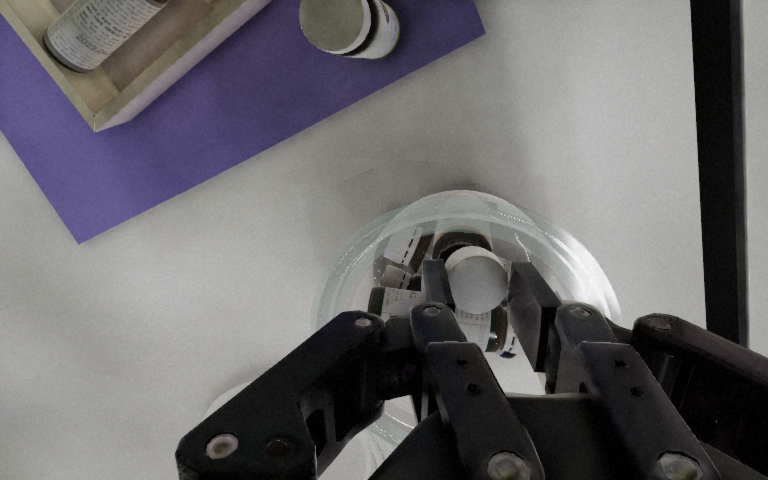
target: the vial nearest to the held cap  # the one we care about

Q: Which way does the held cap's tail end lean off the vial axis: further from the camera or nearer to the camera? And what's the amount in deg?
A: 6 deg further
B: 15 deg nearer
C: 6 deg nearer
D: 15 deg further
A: C
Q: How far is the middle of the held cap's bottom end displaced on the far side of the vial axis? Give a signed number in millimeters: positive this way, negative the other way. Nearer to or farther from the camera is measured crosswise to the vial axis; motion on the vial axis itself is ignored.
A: 0.4
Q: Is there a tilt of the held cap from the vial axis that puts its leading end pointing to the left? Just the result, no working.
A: Yes
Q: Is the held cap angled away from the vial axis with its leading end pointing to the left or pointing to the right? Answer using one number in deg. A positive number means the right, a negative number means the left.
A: -8
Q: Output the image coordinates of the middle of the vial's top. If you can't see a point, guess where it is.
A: (461, 267)
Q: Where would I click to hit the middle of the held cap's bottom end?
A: (471, 273)
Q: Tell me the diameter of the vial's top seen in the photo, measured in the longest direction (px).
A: 49
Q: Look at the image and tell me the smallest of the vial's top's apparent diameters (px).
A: 44
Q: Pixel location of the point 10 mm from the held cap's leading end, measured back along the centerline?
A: (475, 281)
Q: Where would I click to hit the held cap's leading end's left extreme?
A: (442, 273)
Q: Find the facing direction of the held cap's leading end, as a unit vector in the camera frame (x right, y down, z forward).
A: [0.02, -0.24, 0.97]
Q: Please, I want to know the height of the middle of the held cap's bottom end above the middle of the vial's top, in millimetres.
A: 4.5
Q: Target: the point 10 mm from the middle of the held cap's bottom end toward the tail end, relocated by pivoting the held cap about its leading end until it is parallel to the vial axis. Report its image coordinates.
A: (471, 284)
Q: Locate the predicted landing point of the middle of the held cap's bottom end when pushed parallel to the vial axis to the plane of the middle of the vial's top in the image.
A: (471, 268)
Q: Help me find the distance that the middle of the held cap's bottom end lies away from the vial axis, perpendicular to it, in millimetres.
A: 3.4
